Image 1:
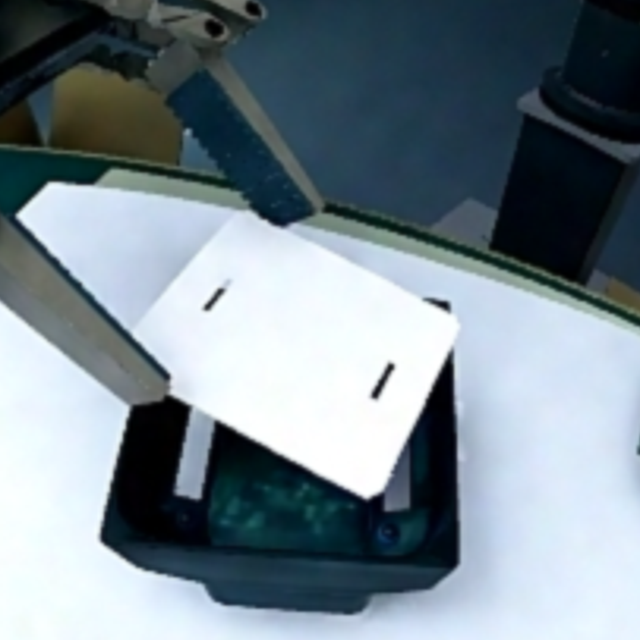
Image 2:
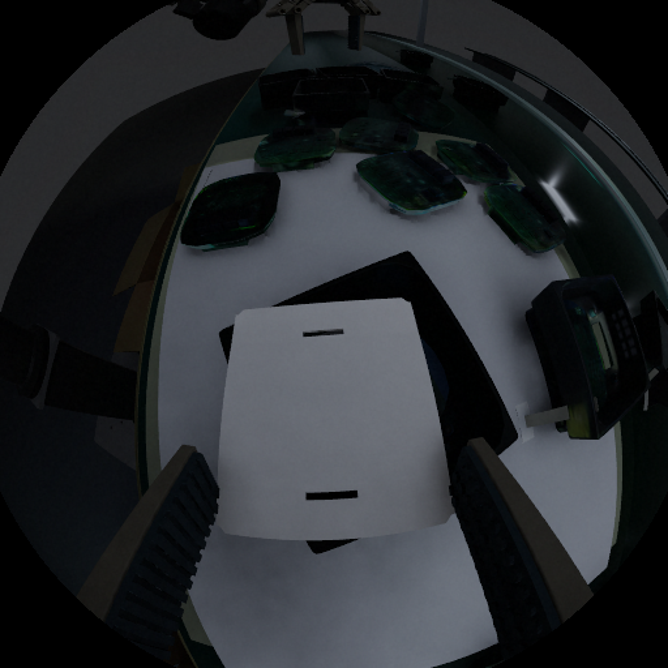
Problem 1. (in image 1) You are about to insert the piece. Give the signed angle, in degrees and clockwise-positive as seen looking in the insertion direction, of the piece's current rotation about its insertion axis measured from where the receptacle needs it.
+22°
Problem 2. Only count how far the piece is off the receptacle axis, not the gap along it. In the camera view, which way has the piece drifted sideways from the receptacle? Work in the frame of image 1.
To the right
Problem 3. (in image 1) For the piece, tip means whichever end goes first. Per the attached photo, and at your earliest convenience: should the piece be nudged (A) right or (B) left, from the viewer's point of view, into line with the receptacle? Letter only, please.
B
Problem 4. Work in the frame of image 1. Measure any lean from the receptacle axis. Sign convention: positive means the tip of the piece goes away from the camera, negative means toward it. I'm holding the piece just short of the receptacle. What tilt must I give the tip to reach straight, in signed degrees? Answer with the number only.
-7
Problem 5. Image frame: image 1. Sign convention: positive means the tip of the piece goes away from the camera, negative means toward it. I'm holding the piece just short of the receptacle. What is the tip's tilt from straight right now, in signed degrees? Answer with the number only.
7
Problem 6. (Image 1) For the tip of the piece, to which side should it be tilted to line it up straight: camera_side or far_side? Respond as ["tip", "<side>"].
["tip", "camera_side"]
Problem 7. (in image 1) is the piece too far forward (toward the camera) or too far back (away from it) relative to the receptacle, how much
too far back, 15 mm
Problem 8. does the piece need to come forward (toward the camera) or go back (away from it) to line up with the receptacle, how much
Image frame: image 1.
forward, 15 mm
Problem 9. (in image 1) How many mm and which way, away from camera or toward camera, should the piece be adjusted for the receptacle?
15 mm toward the camera.
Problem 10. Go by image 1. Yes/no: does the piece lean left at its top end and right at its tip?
no
